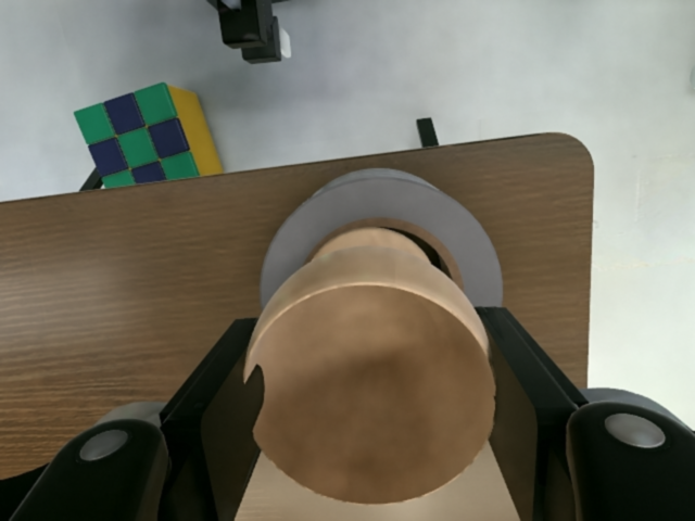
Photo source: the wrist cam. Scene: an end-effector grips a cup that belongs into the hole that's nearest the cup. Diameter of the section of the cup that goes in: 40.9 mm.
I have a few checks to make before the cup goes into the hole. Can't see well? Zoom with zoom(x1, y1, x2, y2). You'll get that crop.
zoom(230, 80, 610, 460)
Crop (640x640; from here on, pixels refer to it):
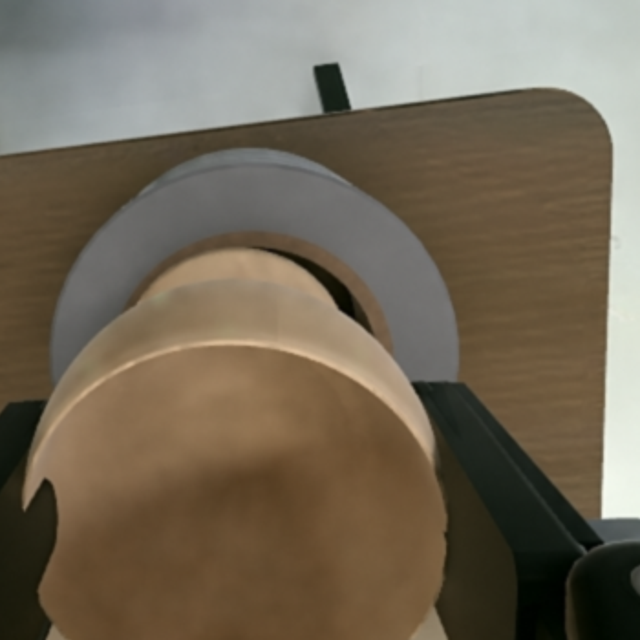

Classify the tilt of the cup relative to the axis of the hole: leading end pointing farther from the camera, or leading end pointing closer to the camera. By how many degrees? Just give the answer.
0°

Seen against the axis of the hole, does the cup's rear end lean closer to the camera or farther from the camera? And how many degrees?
0°

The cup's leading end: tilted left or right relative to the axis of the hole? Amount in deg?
0°

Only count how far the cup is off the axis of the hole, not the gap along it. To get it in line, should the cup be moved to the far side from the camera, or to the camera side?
To the far side from the camera, 3.4 mm.

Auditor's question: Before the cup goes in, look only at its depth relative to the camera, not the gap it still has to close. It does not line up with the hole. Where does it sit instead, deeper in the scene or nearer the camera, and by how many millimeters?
Nearer the camera, 3.4 mm

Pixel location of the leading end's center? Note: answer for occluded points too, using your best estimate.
(235, 355)

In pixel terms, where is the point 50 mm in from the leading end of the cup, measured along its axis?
(232, 503)

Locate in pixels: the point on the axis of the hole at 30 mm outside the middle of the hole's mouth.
(254, 445)

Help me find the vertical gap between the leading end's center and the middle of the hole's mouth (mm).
0.9 mm

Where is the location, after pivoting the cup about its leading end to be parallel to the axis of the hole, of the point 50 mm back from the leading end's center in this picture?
(234, 504)

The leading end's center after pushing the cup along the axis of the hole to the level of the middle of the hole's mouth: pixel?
(235, 353)

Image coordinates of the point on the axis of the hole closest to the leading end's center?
(250, 372)
